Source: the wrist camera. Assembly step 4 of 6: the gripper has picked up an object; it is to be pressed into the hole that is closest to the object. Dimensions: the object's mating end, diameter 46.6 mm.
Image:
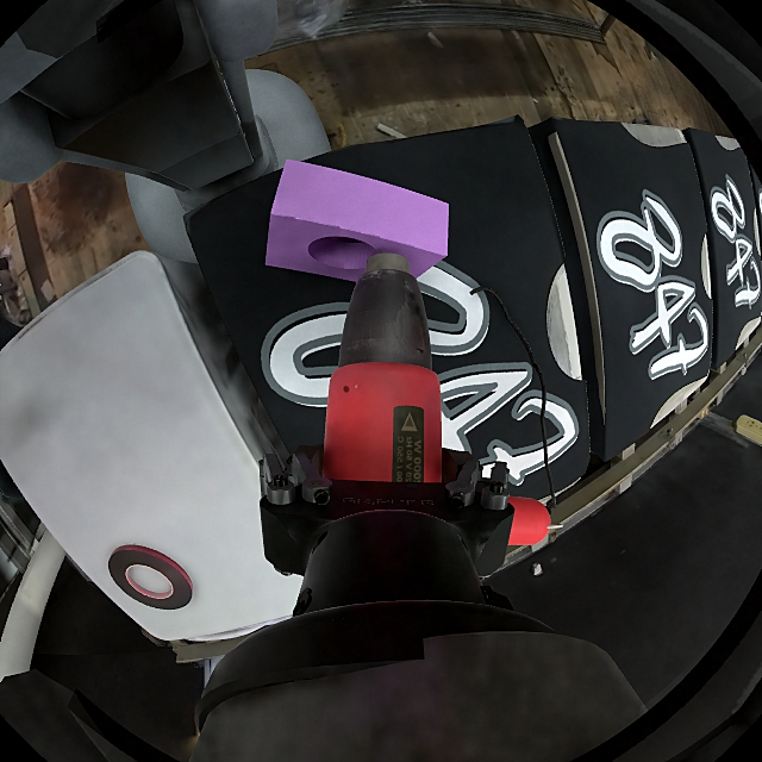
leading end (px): (387, 263)
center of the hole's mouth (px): (343, 253)
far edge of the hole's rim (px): (343, 268)
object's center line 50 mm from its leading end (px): (386, 328)
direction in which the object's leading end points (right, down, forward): [0.03, -0.98, 0.19]
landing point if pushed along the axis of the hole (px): (388, 257)
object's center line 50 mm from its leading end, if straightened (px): (381, 329)
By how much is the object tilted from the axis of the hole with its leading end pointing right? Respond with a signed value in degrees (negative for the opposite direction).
-3
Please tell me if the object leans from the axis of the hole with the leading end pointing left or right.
left
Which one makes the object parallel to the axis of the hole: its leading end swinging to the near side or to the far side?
near side
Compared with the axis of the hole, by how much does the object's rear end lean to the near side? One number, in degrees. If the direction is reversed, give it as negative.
5
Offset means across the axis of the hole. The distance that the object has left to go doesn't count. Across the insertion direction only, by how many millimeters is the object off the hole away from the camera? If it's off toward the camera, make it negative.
-3.7 mm
